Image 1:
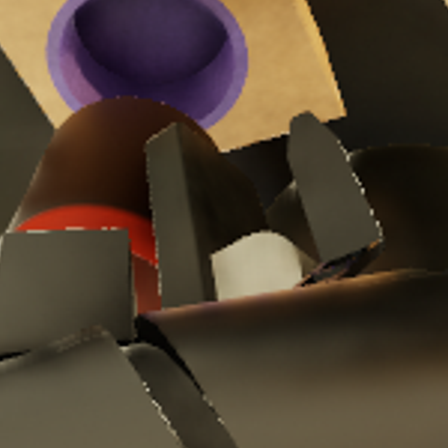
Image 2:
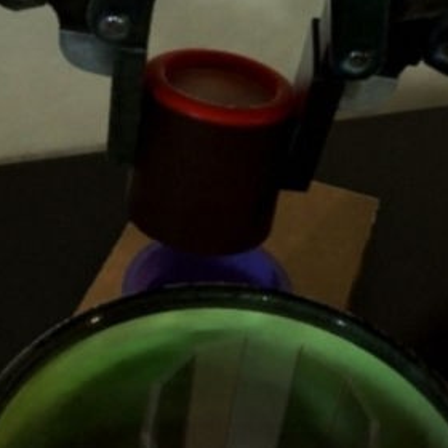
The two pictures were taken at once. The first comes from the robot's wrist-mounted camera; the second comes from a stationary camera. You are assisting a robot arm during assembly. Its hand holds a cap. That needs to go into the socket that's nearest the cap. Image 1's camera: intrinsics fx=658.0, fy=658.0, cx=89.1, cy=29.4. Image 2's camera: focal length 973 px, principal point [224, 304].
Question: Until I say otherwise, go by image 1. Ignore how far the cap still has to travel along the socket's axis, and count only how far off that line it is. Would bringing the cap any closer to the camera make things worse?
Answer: No
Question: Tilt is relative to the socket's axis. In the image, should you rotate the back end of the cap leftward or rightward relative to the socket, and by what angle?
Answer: Rightward, 5°
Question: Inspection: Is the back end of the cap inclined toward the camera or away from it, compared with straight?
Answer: The back end is inclined 10° toward the camera.
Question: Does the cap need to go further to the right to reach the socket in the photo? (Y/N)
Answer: N
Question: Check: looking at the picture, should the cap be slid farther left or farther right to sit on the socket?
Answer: Farther left
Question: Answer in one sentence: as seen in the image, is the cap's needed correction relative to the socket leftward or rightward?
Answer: Its needed correction is leftward.
